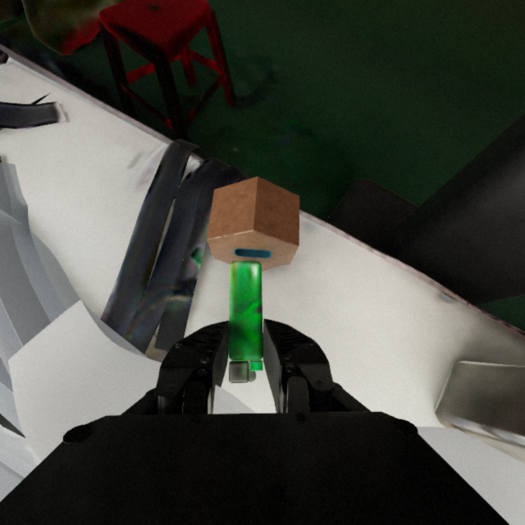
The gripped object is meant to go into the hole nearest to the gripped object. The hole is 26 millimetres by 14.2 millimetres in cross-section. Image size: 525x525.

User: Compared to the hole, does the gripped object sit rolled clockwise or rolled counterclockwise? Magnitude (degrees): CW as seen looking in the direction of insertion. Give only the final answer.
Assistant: clockwise, 3°

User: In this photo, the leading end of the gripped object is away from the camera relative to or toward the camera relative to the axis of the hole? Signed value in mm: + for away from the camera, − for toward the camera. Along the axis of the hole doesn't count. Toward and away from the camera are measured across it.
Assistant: +2.7

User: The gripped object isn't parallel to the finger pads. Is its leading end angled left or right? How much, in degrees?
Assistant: right, 1°

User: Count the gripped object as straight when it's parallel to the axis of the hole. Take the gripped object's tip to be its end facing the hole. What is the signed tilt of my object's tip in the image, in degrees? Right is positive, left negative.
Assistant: -4°

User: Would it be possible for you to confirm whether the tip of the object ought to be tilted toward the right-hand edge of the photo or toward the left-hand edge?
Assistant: It ought to be tilted toward the right-hand edge.

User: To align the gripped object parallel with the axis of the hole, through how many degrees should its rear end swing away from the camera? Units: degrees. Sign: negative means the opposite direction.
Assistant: -4

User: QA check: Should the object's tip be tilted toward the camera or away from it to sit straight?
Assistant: The tip should be tilted 4° away from the camera.

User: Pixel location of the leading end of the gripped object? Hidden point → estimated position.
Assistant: (245, 261)

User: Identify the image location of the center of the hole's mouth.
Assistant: (252, 253)

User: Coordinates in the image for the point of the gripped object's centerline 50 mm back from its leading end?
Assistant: (244, 331)

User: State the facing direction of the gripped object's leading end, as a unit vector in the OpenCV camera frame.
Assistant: [0.00, -0.96, 0.28]

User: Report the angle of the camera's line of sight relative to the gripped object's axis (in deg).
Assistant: 74°

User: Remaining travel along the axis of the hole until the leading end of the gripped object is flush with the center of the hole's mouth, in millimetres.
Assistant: 6.0 mm

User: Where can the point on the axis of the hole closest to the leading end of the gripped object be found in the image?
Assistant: (252, 261)

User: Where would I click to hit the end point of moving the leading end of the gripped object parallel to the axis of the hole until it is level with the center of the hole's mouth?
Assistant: (246, 254)
